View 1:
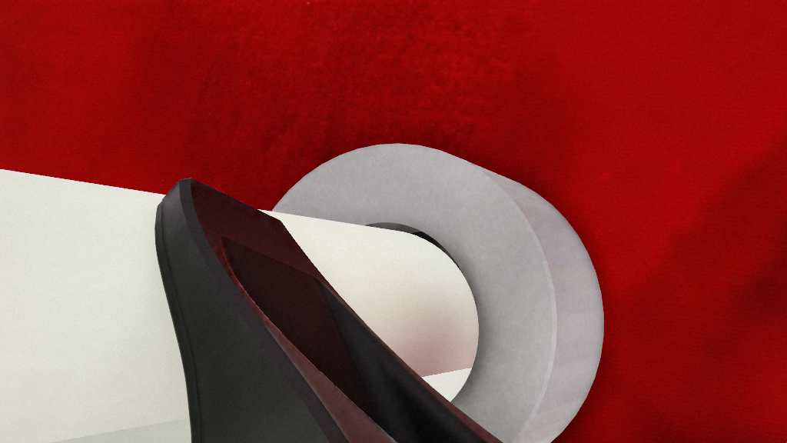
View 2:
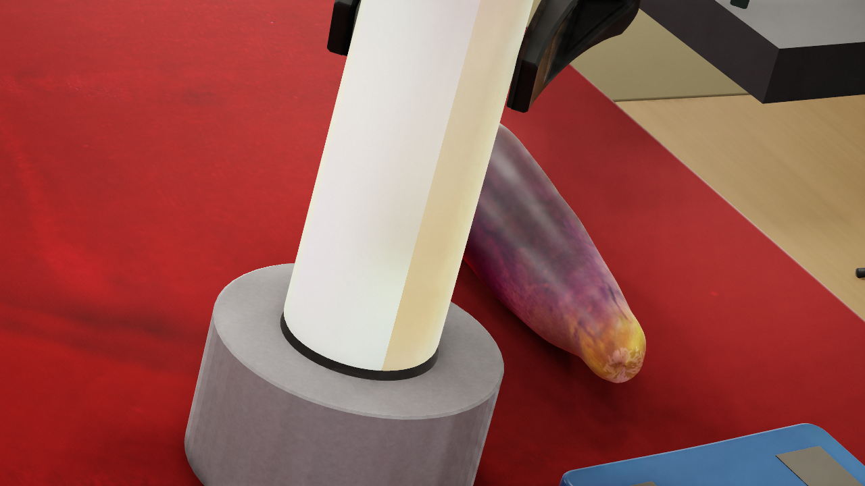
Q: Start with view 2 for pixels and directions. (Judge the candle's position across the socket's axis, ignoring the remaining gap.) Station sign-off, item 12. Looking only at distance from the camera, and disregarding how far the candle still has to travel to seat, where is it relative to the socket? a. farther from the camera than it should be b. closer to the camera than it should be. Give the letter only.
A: a
